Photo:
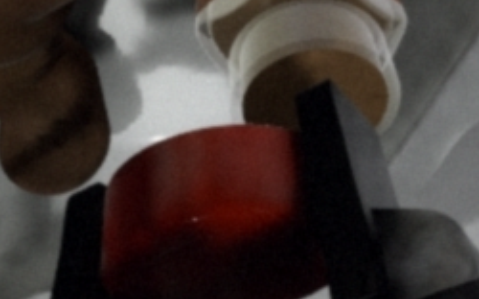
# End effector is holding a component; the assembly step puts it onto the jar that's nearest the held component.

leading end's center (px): [225, 190]
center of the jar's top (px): [315, 106]
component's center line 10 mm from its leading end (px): [229, 243]
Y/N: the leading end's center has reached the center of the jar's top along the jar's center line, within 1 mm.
no
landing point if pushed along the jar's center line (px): [226, 107]
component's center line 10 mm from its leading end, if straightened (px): [224, 239]
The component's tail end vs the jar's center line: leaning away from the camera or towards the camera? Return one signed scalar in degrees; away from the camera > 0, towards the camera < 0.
10
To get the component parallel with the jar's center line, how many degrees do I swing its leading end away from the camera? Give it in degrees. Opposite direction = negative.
10
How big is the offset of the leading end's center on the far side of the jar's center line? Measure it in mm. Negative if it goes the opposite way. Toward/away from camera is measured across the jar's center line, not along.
-1.8
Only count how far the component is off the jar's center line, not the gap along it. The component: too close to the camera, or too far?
Too close
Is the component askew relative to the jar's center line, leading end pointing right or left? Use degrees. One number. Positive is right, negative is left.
-4
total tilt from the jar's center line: 11°
